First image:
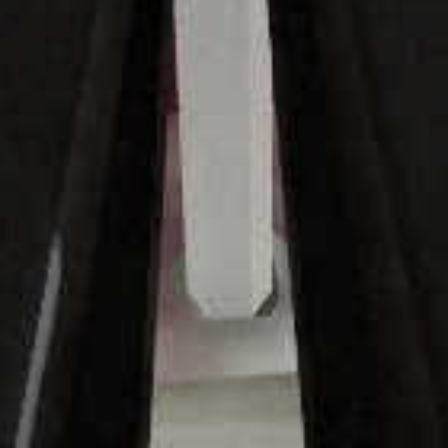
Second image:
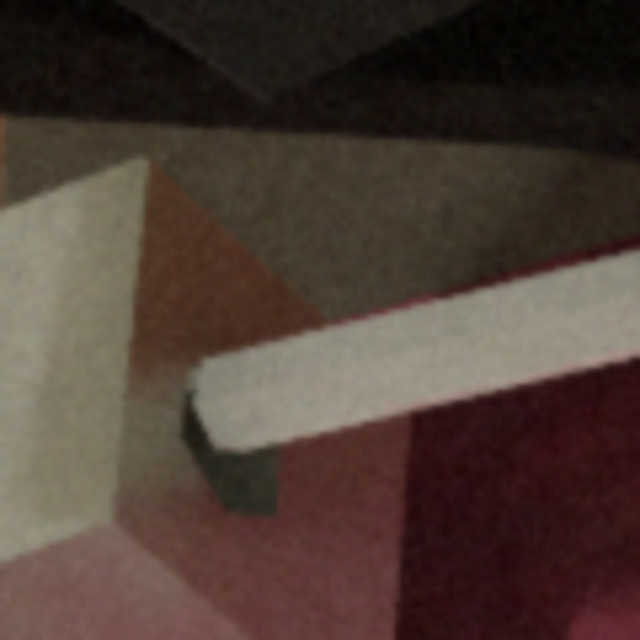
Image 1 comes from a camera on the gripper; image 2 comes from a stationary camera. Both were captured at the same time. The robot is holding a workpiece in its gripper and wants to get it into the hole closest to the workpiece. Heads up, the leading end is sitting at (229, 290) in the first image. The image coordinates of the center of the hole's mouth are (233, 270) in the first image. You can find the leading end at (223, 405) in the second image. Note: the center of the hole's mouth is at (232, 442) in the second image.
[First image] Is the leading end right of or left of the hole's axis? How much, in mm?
left, 1 mm

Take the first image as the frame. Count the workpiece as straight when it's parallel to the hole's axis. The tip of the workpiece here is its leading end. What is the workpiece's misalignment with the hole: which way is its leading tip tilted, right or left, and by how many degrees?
Left, 7 degrees

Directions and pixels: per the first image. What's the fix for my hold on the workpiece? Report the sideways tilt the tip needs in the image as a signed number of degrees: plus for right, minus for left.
7°

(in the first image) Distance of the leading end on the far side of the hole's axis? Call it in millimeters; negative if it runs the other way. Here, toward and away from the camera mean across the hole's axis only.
-3

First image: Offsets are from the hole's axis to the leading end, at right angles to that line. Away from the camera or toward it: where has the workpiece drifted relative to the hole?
Toward it
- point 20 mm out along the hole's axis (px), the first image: (195, 110)
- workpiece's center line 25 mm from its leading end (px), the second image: (575, 318)
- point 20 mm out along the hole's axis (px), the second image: (512, 339)
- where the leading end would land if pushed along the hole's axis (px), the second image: (200, 413)
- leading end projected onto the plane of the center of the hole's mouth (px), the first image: (232, 302)

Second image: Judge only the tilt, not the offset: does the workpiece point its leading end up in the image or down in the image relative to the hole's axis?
up

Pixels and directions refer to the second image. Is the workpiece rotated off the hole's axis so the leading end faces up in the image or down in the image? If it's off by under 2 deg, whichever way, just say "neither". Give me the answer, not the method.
up

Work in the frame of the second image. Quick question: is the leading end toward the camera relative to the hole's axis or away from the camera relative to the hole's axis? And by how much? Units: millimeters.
toward, 2 mm

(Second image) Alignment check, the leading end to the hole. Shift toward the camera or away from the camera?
away

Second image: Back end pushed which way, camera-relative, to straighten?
Away from the camera.
